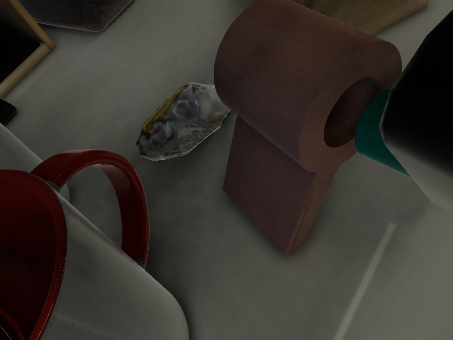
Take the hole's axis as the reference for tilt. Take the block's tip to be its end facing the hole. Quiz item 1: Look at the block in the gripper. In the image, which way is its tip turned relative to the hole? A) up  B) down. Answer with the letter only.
B

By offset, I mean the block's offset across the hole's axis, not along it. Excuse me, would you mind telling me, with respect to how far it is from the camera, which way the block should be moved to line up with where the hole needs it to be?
Nearer the camera

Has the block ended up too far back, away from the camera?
Yes

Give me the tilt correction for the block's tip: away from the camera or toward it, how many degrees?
Toward the camera, 4.9°

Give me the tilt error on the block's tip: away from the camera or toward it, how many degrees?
Away from the camera, 4.9°

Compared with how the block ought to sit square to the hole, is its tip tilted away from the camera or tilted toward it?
Away from the camera
